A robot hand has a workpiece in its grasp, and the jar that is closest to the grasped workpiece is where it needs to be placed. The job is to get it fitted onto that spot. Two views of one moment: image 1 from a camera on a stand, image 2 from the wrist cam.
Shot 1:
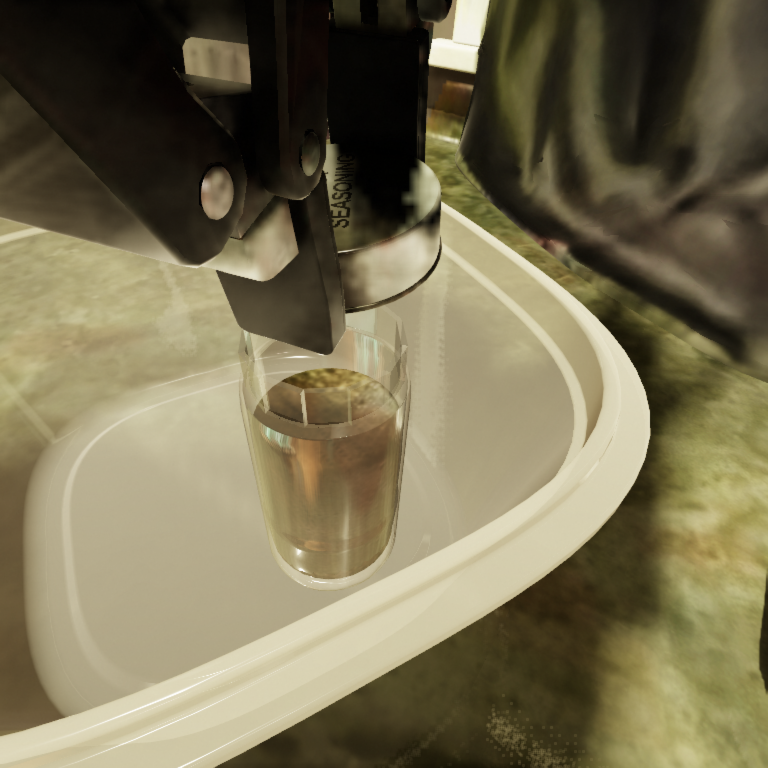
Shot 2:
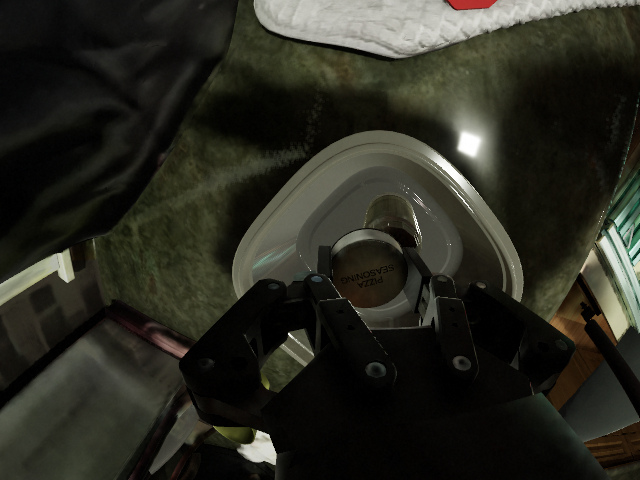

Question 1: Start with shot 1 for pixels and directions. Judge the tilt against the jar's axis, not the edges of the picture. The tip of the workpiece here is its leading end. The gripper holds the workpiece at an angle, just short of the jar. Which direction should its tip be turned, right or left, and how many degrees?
Left, 7 degrees

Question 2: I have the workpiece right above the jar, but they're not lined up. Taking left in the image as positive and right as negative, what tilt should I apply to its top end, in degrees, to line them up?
-7°

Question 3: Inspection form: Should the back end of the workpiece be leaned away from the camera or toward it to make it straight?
The back end should be leaned 7° away from the camera.

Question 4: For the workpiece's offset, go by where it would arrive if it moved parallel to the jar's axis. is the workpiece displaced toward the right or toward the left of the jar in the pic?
toward the right

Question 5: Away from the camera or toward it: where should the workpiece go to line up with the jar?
Toward it

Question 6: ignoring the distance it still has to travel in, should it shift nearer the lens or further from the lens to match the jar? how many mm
nearer the lens, 13 mm

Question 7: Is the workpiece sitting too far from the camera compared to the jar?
Yes
